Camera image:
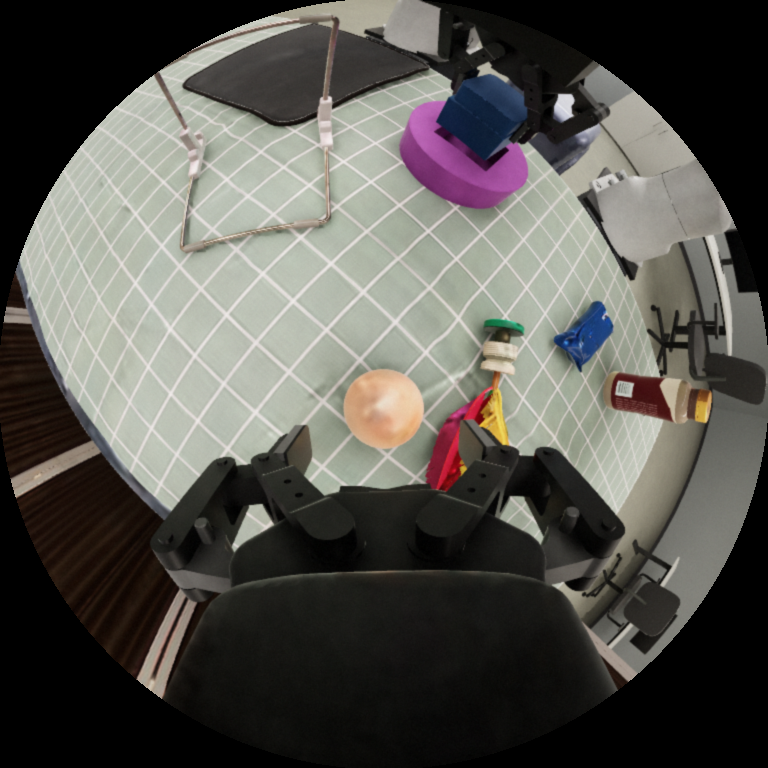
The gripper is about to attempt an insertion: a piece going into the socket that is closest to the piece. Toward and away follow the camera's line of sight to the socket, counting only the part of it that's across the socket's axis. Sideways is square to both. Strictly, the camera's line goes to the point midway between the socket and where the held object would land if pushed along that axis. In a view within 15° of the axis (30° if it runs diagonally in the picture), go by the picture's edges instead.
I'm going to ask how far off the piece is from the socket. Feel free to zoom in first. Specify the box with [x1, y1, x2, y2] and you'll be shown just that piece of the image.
[390, 40, 560, 210]
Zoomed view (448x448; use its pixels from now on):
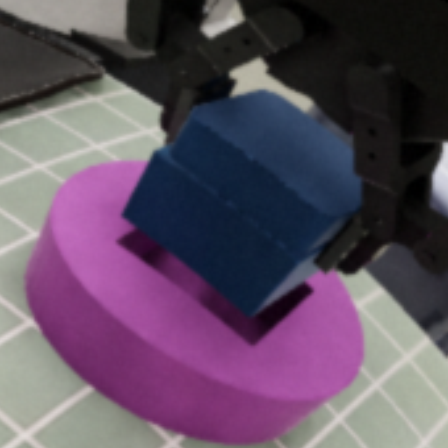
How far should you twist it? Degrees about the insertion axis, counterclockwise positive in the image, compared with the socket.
+4.0
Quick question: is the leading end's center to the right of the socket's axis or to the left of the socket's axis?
left
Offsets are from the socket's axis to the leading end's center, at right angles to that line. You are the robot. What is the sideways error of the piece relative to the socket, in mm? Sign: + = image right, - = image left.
-4.3 mm
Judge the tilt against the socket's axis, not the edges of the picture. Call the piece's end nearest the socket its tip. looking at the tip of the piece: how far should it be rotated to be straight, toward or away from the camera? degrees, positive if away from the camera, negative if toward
-3.8°
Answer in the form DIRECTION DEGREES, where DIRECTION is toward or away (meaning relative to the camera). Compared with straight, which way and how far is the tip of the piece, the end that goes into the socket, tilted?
away 3.8
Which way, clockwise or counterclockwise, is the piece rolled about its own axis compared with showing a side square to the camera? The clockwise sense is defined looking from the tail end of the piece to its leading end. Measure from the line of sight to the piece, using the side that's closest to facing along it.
clockwise
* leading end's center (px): (227, 239)
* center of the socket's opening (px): (222, 263)
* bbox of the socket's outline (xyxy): [114, 195, 314, 347]
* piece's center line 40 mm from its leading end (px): (273, 179)
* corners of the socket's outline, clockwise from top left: (114, 241), (193, 195), (314, 290), (252, 347)
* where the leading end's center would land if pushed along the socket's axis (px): (213, 257)
